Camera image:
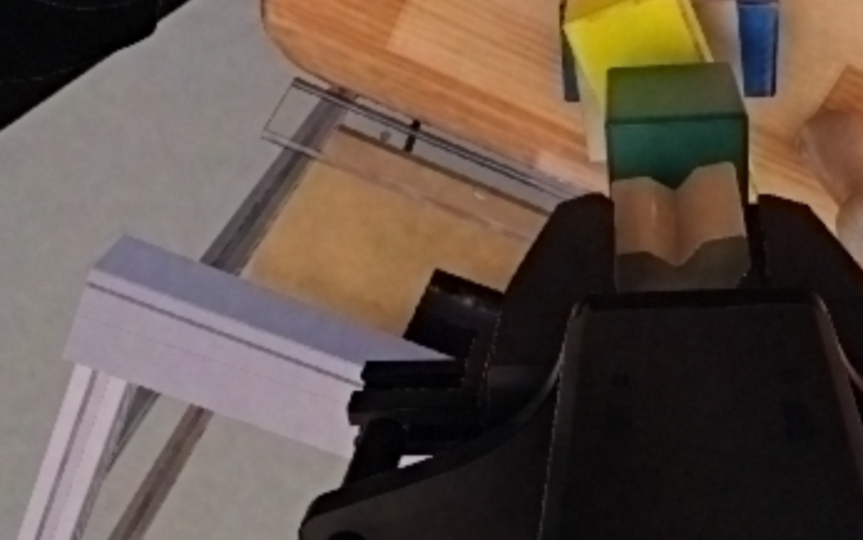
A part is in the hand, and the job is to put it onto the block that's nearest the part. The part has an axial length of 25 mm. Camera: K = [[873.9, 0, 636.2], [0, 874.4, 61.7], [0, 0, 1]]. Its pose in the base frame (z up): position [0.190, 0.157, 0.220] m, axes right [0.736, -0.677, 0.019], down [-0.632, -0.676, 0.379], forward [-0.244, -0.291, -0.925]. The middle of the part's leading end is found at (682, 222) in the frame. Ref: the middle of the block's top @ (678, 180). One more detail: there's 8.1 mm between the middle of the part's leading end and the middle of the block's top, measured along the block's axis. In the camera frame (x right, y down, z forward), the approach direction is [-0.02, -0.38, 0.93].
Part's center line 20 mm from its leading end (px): (686, 284)
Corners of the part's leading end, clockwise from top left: (609, 180), (733, 160), (751, 262), (634, 281)
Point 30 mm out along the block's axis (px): (689, 266)
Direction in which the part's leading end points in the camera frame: [0.01, -0.40, 0.92]
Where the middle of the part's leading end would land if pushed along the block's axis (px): (679, 201)

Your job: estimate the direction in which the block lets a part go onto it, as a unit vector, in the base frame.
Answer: [0.00, 0.00, -1.00]

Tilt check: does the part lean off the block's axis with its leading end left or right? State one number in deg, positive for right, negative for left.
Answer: 2.0

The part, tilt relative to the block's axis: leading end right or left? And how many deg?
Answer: Right, 2.0°

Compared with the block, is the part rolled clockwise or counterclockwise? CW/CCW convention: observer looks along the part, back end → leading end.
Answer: Counterclockwise

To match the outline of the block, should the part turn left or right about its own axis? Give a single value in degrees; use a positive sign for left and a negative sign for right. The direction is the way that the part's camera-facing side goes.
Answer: -8.5

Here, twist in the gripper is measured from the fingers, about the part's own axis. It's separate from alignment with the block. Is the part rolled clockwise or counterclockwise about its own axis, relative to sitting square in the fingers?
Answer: Counterclockwise

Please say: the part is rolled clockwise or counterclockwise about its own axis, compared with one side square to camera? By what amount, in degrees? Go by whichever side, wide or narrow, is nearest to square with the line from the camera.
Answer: Counterclockwise, 7.1°

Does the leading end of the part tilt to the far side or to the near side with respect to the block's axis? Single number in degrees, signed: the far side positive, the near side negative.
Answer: -0.8

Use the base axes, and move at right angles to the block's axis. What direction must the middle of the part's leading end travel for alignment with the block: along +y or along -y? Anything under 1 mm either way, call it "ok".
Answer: +y

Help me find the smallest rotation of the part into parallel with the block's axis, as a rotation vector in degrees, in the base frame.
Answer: [0, 2, 0]

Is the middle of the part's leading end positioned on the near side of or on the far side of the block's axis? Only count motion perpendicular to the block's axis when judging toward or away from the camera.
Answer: Far side

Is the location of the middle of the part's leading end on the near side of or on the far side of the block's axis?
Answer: Far side

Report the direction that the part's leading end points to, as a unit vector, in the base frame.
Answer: [0.04, -0.01, -1.00]
